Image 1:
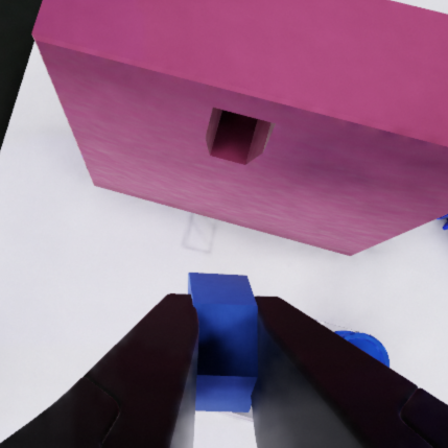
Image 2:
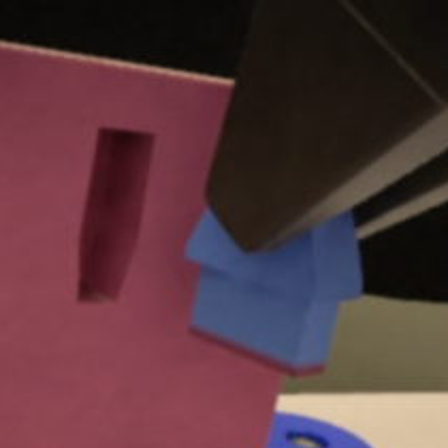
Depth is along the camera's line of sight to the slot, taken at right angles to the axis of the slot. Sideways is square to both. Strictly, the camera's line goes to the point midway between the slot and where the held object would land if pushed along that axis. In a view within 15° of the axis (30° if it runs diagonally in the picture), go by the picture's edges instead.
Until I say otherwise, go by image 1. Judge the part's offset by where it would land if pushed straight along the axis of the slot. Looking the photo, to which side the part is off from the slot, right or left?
Right

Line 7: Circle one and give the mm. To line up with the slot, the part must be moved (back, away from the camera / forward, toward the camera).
Back, away from the camera, 3.0 mm

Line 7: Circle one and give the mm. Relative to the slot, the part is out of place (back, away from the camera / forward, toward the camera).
Forward, toward the camera, 3.0 mm

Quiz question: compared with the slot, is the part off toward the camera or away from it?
Toward it

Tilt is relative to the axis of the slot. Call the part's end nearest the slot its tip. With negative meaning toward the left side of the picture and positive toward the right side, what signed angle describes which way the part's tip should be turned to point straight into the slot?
+15°

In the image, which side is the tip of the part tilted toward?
Left
